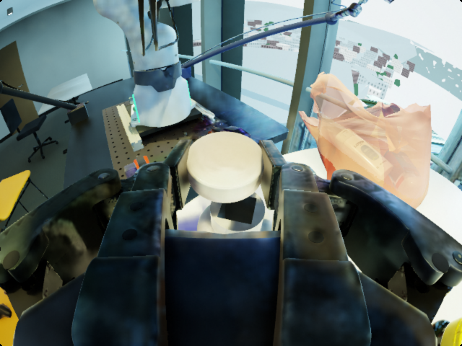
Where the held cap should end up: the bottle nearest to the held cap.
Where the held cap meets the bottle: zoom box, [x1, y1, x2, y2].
[140, 130, 280, 270]
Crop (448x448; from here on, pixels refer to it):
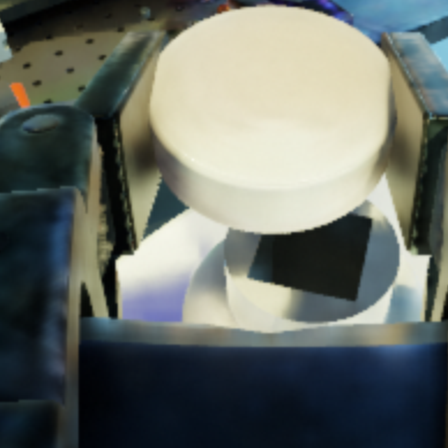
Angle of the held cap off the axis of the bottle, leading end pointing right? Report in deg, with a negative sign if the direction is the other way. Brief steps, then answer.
Leading end at (272, 133)
10 mm back along its center line: (272, 92)
If it were straight, that would be at (272, 87)
The difference has a component of 0.3 px right
At about 6.39 px/mm, that's 0.3 / 6.39 = 0.0 mm
Its rear end leans asin(0.0 / 10) = 0° that way
So: 0
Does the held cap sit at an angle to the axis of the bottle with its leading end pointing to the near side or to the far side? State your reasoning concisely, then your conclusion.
Leading end at (272, 133)
10 mm back along its center line: (272, 92)
If it were straight, that would be at (272, 87)
The difference has a component of 4.7 px to the near side
At about 3.99 px/mm, that's 4.7 / 3.99 = 1.2 mm
Its rear end leans asin(1.2 / 10) = 7° that way, so its leading end points to the far side
So: Far side
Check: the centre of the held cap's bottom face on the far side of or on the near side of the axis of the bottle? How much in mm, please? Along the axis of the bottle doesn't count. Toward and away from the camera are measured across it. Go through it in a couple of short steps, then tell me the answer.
Leading end at (272, 133), bottle at (312, 247)
Gap along the axis ≈ 27.5 mm
Pushed straight on, it lands at (271, 234)
Its miss has a component of 10.4 px to the far side
Scale that way ≈ 3.98 px/mm
Offset = 10.4 / 3.98 = 2.6 mm
So: 2.6 mm to the far side
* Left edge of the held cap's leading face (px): (155, 127)
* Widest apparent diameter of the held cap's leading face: 237 px
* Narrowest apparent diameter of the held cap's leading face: 181 px
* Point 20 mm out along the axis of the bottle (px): (319, 177)
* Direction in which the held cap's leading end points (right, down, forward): [-0.03, 0.64, 0.76]
